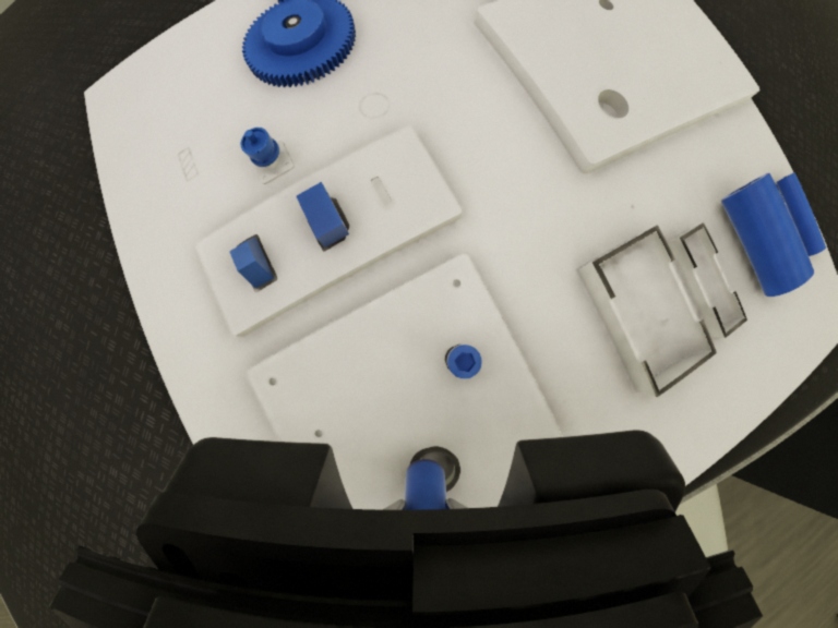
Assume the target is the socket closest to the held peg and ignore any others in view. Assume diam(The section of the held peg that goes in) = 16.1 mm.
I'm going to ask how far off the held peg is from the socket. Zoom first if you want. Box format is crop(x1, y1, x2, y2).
crop(360, 420, 480, 540)
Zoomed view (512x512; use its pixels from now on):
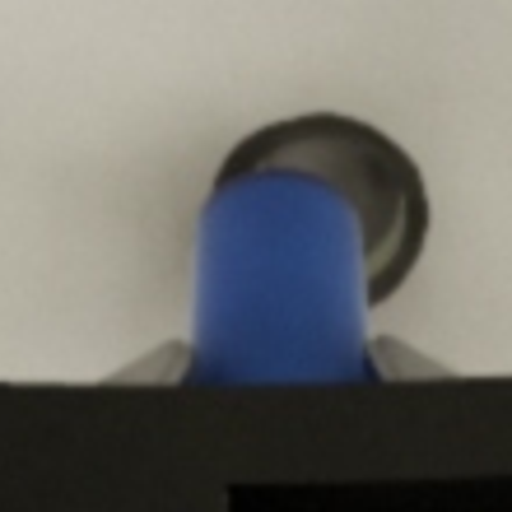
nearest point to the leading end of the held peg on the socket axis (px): (321, 235)
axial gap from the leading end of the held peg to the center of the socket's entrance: 5.7 mm
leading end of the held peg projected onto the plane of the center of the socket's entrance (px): (277, 214)
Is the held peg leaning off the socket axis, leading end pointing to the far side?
no
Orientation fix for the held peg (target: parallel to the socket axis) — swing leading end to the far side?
yes
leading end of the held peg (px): (277, 231)
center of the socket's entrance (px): (320, 218)
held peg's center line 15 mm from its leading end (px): (278, 327)
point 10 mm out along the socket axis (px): (322, 248)
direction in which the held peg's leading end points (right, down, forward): [0.01, -0.26, 0.97]
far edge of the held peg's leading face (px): (280, 295)
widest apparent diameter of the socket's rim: 172 px
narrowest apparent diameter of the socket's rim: 159 px
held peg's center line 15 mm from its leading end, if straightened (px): (277, 281)
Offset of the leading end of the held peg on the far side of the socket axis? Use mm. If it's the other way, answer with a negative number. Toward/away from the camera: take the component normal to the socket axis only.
-0.6
